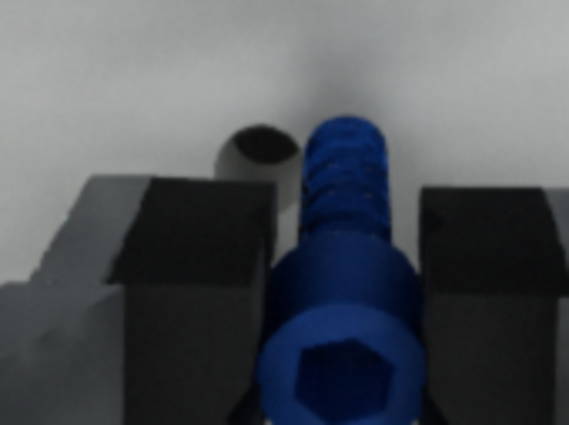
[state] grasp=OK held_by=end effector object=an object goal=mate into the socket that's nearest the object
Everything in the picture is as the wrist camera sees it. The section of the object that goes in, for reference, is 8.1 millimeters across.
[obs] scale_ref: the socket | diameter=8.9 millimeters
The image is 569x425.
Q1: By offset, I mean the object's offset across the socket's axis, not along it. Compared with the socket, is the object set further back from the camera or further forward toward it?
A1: Further forward
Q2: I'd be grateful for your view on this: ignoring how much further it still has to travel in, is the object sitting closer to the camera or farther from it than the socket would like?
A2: closer
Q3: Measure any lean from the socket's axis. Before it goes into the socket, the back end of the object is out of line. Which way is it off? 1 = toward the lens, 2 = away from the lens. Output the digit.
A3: 2
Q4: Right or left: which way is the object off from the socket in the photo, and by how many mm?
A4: Right, 8.2 mm
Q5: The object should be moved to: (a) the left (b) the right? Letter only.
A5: a
